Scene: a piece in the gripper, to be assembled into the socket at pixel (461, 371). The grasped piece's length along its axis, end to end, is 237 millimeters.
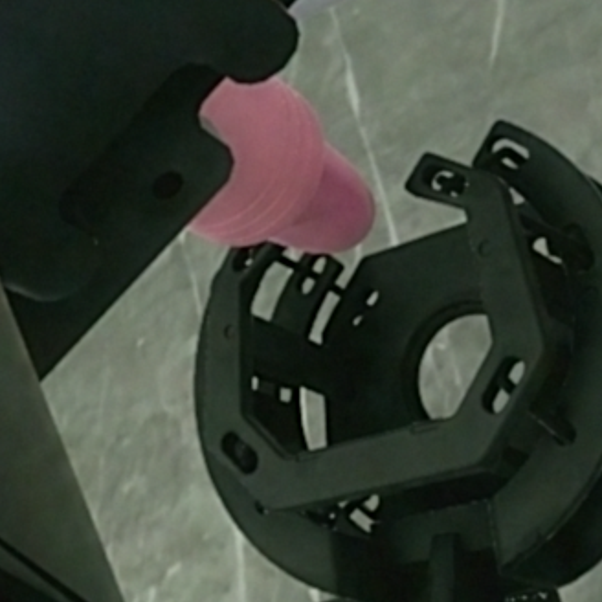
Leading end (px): (342,216)
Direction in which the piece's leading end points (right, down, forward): [0.57, 0.36, 0.74]
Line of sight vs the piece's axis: 33°
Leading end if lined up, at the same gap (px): (339,306)
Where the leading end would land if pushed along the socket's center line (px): (459,288)
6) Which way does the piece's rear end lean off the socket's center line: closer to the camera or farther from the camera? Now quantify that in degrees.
7° closer
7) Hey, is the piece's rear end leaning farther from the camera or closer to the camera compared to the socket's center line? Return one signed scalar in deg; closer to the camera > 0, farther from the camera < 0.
+7
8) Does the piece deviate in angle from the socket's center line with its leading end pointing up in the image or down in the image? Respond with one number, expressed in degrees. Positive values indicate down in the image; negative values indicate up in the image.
-1
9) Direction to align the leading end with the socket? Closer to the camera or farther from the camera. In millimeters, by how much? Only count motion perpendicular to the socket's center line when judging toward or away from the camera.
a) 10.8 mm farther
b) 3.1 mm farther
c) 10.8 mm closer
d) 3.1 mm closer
c
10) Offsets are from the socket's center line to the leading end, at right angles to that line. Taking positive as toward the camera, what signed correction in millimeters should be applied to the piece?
+10.8 mm
